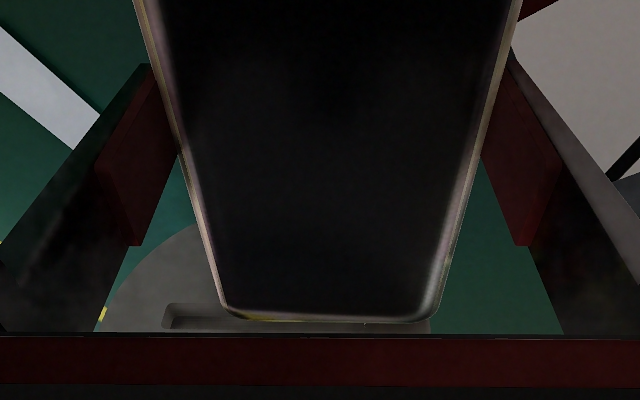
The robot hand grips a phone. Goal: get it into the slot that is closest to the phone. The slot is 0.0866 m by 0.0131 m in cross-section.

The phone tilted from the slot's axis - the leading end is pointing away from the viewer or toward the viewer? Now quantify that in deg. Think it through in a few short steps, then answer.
Leading end at (329, 313)
50 mm back along its center line: (328, 231)
If it were straight, that would be at (324, 230)
The difference has a component of 1.4 px toward the viewer
At about 2.2 px/mm, that's 1.4 / 2.2 = 0.6 mm
Its rear end leans asin(0.6 / 50) = 1° that way, so its leading end points away from the viewer
Answer: away, 1 degree

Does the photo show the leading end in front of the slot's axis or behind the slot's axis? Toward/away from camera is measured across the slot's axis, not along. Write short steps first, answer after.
Leading end at (329, 313), slot at (263, 316)
Gap along the axis ≈ 6.4 mm
Pushed straight in, it lands at (329, 321)
Its miss has a component of 16.1 px toward the viewer
Scale that way ≈ 2.05 px/mm
Offset = 16.1 / 2.05 = 7.9 mm
Answer: in front

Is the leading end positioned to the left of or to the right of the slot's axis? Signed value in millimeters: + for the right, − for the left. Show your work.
Leading end at (329, 313), slot at (263, 316)
Gap along the axis ≈ 6.4 mm
Pushed straight in, it lands at (329, 321)
Its miss has a component of 65.4 px to the right
Scale that way ≈ 2.38 px/mm
Offset = 65.4 / 2.38 = 27.5 mm
Answer: +27.5

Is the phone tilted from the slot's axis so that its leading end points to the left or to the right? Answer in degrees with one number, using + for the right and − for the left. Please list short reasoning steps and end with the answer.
Leading end at (329, 313)
50 mm back along its center line: (328, 231)
If it were straight, that would be at (324, 230)
The difference has a component of 3.2 px to the right
At about 2.96 px/mm, that's 3.2 / 2.96 = 1.1 mm
Its rear end leans asin(1.1 / 50) = 1° that way, so its leading end points to the left
Answer: -1

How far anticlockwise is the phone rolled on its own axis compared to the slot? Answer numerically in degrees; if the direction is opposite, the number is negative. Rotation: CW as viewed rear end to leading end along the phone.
0

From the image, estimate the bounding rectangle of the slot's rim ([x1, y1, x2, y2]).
[159, 302, 365, 331]

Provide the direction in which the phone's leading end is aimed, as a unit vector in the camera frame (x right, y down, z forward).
[0.02, 0.72, 0.70]

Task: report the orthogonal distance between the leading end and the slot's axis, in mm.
28.6 mm
